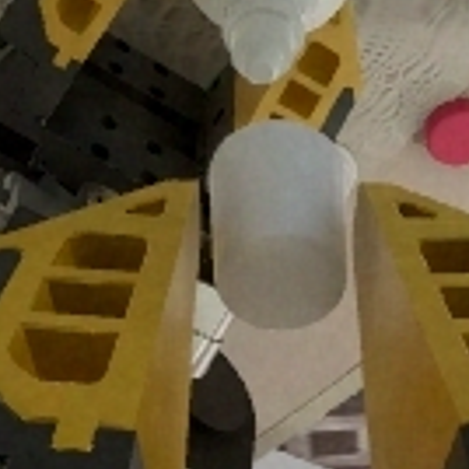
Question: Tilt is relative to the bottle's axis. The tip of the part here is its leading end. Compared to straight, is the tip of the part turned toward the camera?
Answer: No

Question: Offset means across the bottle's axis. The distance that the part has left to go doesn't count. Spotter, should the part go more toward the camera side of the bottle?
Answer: Yes

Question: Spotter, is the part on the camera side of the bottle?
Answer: No

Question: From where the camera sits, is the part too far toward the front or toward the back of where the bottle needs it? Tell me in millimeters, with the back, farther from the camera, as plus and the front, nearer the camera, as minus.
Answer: +4.6 mm

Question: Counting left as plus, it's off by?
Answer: -3.6 mm

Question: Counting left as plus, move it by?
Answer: 3.6 mm
